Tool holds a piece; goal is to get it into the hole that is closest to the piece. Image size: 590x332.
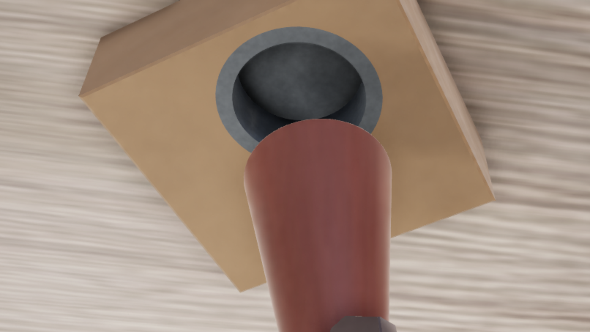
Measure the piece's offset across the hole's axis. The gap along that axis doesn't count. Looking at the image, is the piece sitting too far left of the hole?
No
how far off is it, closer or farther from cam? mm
closer, 4 mm
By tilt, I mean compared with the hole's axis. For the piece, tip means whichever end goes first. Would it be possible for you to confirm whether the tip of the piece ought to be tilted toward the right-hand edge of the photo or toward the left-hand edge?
It ought to be tilted toward the right-hand edge.
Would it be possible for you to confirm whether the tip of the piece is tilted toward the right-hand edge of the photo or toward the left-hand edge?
It is tilted toward the left-hand edge.
